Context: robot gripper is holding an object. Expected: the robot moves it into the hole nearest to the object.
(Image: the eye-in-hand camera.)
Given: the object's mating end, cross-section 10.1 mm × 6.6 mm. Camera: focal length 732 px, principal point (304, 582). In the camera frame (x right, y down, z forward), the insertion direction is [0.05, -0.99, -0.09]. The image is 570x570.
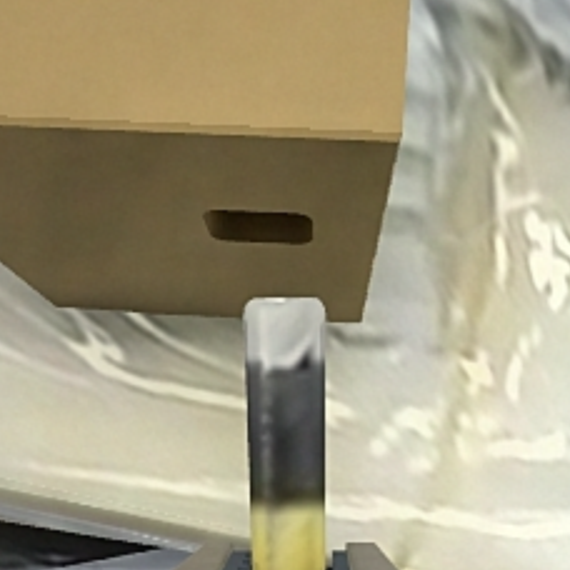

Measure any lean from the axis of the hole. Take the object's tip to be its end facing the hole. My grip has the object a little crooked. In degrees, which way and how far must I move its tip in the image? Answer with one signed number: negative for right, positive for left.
-4.2°
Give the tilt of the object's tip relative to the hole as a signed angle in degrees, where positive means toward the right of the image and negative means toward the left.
-4.2°
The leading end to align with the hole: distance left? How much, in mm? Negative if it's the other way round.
3.5
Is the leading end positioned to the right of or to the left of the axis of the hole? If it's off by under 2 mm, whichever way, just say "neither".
Right
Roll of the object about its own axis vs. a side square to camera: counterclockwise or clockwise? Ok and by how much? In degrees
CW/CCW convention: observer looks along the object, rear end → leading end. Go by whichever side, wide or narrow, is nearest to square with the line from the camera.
Counterclockwise, 1.9°
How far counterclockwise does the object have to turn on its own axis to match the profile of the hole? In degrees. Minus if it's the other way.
1.0
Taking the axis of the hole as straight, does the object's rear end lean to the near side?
No
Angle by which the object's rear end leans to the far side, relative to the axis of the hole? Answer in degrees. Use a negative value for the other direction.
13.3
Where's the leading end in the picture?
(284, 298)
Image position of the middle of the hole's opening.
(259, 227)
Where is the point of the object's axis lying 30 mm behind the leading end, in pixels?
(289, 534)
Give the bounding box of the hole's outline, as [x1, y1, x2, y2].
[199, 209, 313, 245]
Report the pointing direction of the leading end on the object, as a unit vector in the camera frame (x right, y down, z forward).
[-0.01, -0.95, -0.32]
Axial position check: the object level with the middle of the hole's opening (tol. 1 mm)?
No
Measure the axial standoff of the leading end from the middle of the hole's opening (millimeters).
8.5 mm
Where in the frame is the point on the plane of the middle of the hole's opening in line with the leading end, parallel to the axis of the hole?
(287, 227)
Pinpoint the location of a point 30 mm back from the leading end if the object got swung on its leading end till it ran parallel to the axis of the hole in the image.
(273, 541)
